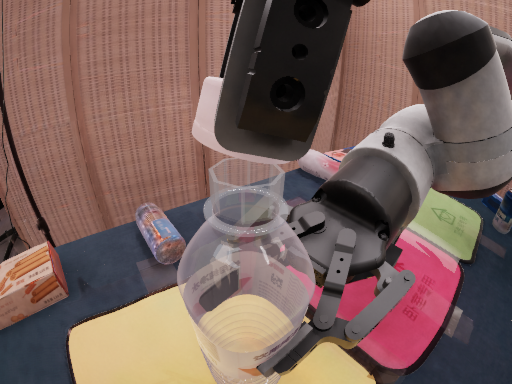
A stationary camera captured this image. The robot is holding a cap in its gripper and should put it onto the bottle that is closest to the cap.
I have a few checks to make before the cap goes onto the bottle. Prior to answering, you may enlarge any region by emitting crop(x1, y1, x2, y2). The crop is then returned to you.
crop(180, 60, 360, 240)
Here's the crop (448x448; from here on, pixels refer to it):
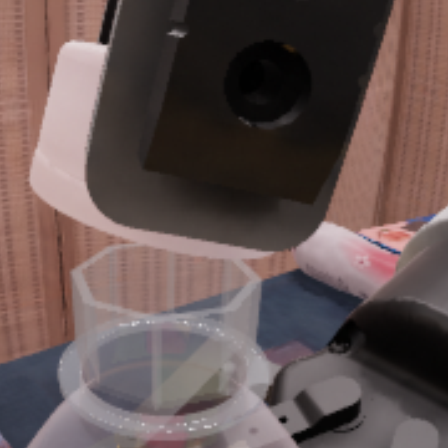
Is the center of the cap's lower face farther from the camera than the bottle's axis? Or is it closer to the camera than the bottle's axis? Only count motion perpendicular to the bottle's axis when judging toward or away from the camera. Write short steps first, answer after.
Bottom at [156, 203], bottle at [165, 274]
Gap along the axis ≈ 11.6 mm
Pushed straight on, it lands at [155, 287]
Its miss has a component of 13.8 px closer to the camera
Scale that way ≈ 3.19 px/mm
Offset = 13.8 / 3.19 = 4.3 mm
So: closer
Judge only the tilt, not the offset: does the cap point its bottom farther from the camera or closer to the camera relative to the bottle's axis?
closer
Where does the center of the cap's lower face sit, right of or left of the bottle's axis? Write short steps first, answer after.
Bottom at [156, 203], bottle at [165, 274]
Gap along the axis ≈ 11.6 mm
Pushed straight on, it lands at [155, 287]
Its miss has a component of 9.6 px left
Scale that way ≈ 7.41 px/mm
Offset = 9.6 / 7.41 = 1.3 mm
So: left
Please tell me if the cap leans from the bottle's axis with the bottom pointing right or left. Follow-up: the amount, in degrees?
left, 14°
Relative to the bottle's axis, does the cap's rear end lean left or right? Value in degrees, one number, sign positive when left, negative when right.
-14
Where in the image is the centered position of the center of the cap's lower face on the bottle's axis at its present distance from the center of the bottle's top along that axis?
[167, 193]
